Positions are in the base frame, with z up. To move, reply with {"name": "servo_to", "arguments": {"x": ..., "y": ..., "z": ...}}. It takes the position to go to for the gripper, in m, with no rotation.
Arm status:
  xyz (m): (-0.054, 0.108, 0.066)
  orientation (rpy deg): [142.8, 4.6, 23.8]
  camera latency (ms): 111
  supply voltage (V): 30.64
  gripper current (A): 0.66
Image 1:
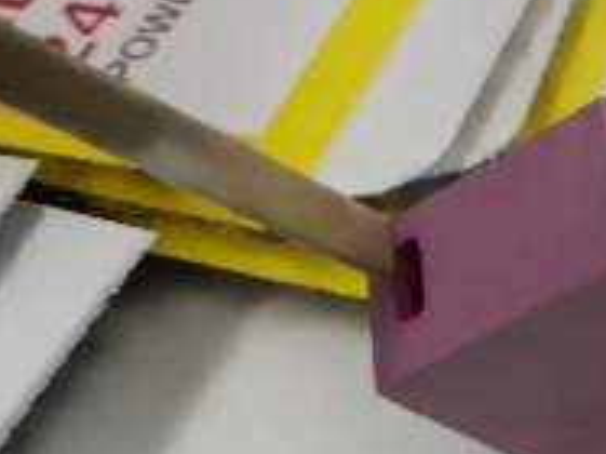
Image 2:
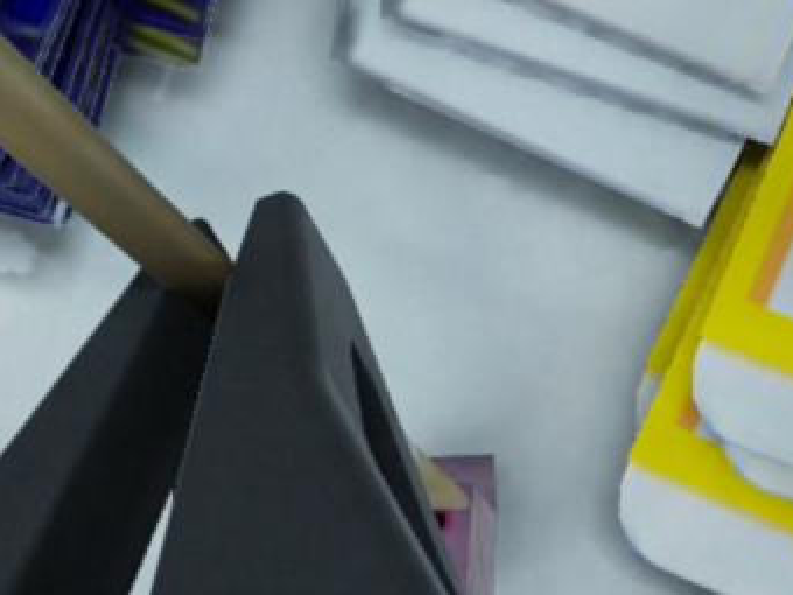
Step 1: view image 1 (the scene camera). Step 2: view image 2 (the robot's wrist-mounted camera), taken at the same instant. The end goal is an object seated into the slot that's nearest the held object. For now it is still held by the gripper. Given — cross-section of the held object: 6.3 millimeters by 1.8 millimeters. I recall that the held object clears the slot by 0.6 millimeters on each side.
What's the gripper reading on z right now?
0.066 m
